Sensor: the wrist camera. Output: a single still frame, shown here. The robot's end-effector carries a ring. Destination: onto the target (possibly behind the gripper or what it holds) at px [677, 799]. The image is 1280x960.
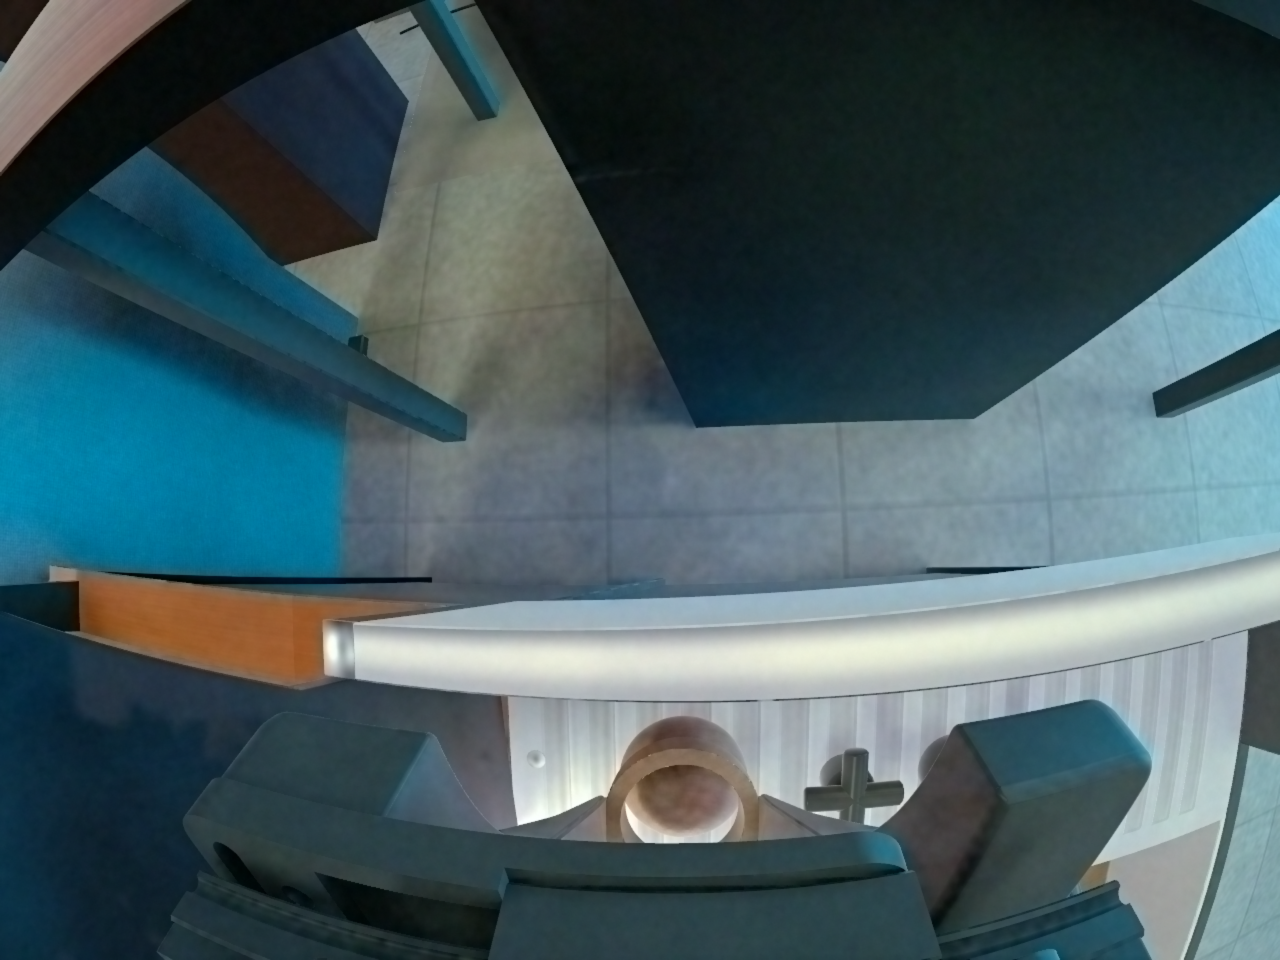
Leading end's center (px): (681, 804)
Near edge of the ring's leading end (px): (697, 738)
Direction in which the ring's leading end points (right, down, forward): [0.06, 0.24, 0.97]
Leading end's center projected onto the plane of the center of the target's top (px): (683, 799)
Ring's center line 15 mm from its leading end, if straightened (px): (676, 826)
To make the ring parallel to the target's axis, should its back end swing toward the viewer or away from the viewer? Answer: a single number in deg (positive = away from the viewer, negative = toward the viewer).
+7
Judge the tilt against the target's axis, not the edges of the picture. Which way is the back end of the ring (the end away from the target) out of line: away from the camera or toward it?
Toward it
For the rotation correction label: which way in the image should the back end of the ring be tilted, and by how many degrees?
Left, 4°
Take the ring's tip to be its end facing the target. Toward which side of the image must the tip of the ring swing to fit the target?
Right
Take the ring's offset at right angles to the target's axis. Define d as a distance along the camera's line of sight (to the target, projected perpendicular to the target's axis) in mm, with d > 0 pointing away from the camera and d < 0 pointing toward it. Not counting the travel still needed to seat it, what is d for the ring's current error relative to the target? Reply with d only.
-0.6
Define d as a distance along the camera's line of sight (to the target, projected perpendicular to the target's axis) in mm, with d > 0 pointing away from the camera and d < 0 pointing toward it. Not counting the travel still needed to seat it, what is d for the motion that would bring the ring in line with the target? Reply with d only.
0.6
